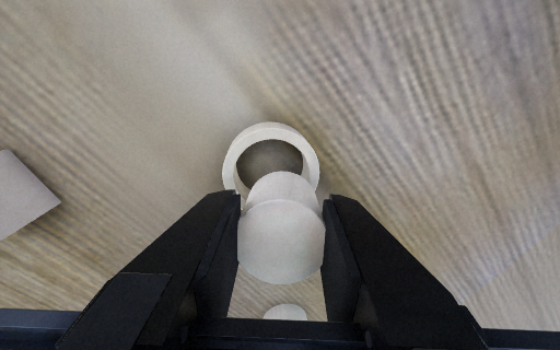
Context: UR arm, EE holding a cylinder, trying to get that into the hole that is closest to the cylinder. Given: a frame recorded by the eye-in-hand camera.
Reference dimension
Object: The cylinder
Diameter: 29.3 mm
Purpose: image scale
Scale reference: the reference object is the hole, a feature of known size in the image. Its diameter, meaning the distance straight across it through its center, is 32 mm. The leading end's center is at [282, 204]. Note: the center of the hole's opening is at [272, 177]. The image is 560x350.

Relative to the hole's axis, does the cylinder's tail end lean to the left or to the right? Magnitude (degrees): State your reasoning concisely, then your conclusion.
Leading end at [282, 204]
30 mm back along its center line: [280, 243]
If it were straight, that would be at [292, 252]
The difference has a component of 10.1 px to the left
At about 3.28 px/mm, that's 10.1 / 3.28 = 3.1 mm
Its tail end leans asin(3.1 / 30) = 6° that way, so its leading end points to the right
=> Left, 6°

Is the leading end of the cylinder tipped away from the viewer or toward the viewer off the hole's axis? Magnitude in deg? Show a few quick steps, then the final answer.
Leading end at [282, 204]
30 mm back along its center line: [280, 243]
If it were straight, that would be at [292, 252]
The difference has a component of 10.1 px toward the viewer
At about 2.61 px/mm, that's 10.1 / 2.61 = 3.9 mm
Its tail end leans asin(3.9 / 30) = 7° that way, so its leading end points away from the viewer
=> Away, 7°

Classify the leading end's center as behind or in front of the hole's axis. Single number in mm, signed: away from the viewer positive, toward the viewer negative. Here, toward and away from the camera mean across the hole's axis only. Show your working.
Leading end at [282, 204], hole at [272, 177]
Gap along the axis ≈ 4.8 mm
Pushed straight in, it lands at [281, 198]
Its miss has a component of 23.0 px away from the viewer
Scale that way ≈ 2.06 px/mm
Offset = 23.0 / 2.06 = 11.2 mm
=> 11.2

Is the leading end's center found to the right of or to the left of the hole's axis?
Right

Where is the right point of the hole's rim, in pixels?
[309, 169]

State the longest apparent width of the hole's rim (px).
77 px

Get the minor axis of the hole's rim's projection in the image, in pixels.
70 px

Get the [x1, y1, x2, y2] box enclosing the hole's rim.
[233, 139, 309, 210]

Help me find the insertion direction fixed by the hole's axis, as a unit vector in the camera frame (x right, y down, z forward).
[-0.10, -0.38, 0.92]

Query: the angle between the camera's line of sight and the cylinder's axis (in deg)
23°

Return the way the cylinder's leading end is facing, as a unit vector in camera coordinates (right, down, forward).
[0.03, -0.28, 0.96]
